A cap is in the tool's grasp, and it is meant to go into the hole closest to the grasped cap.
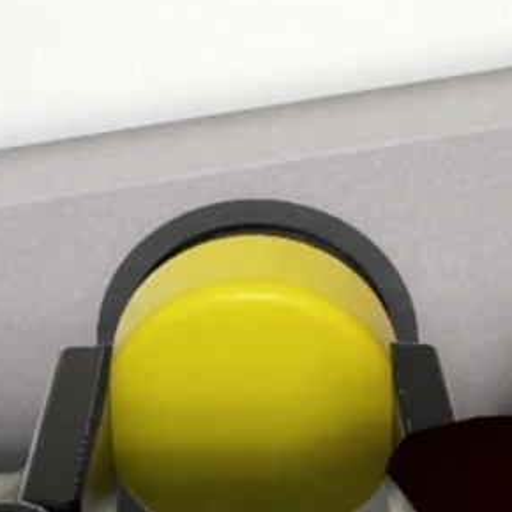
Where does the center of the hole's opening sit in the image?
(258, 344)
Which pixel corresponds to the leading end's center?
(255, 366)
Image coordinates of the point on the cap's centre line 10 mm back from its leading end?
(252, 401)
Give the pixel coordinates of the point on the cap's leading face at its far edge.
(246, 490)
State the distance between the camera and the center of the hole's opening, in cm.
24.1 cm
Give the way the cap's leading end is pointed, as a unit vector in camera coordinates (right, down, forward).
[-0.01, -0.34, 0.94]
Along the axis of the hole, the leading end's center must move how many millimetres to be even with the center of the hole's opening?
30.4 mm
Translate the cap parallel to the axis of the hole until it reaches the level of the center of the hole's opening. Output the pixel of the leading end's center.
(263, 267)
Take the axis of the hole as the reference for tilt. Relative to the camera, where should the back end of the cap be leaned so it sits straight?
Away from the camera
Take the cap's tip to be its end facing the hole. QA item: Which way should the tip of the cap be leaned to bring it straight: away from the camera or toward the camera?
The tip should be leaned 4° toward the camera.
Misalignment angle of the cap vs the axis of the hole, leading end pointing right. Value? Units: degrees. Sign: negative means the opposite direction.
1
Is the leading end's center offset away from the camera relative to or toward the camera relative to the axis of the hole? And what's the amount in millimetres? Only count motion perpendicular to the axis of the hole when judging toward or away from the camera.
14.1 mm toward
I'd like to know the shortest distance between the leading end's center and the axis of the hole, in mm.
14.1
